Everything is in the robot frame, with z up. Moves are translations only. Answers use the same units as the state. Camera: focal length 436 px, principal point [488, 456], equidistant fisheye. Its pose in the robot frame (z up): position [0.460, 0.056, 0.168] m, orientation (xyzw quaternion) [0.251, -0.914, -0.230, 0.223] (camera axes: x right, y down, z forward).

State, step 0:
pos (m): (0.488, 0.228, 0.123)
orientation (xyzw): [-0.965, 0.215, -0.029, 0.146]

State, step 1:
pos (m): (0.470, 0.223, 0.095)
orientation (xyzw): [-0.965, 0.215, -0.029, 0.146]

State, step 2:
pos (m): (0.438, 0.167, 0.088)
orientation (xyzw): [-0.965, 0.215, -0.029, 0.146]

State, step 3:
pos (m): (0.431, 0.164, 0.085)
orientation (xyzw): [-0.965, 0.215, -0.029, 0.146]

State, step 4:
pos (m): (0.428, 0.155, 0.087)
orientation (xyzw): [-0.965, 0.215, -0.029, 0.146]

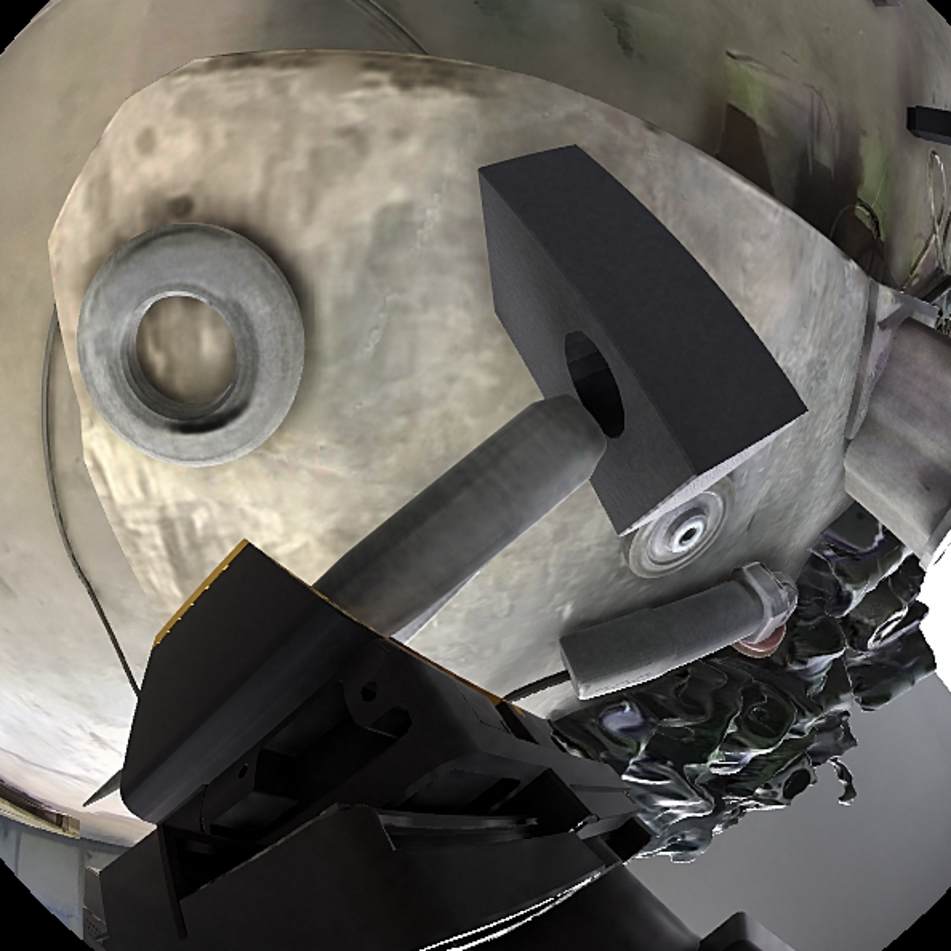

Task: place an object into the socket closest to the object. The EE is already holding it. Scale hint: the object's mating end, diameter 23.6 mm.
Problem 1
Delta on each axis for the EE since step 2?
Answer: (-0.010, -0.012, -0.001)

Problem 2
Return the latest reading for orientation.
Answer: [-0.965, 0.215, -0.029, 0.146]

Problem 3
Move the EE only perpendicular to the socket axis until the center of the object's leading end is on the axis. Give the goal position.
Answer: (0.435, 0.150, 0.086)
